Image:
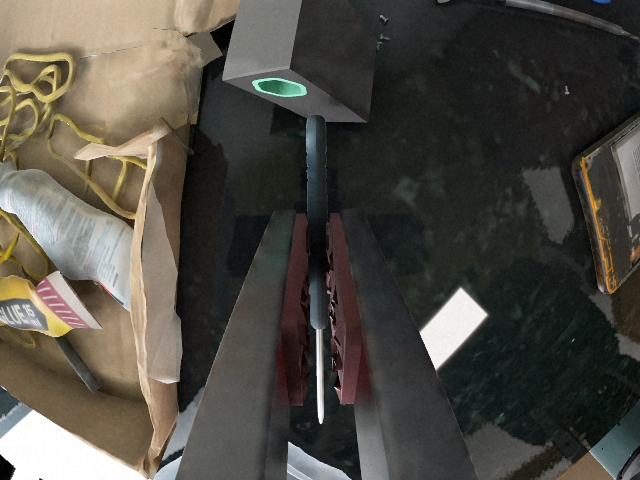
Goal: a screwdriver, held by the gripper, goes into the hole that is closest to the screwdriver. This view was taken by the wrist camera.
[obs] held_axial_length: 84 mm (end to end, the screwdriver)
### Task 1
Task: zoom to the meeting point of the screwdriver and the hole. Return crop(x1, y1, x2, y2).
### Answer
crop(240, 10, 440, 210)
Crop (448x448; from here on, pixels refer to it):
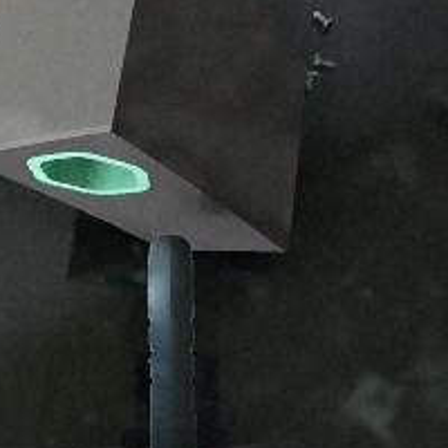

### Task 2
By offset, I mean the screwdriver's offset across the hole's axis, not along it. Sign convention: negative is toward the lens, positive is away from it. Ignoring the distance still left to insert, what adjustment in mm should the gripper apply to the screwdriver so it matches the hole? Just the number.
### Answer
-3

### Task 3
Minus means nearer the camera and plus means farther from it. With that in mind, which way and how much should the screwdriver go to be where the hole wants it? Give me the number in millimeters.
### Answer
-3 mm

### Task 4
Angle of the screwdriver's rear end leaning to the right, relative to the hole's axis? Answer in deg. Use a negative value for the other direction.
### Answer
8

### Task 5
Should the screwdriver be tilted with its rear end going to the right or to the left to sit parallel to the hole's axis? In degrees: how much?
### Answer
left, 8 degrees
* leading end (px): [170, 238]
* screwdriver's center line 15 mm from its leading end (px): [172, 375]
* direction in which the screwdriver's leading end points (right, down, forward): [-0.01, -0.99, -0.12]
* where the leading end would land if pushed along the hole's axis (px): [176, 193]
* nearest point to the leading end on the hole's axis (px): [81, 221]
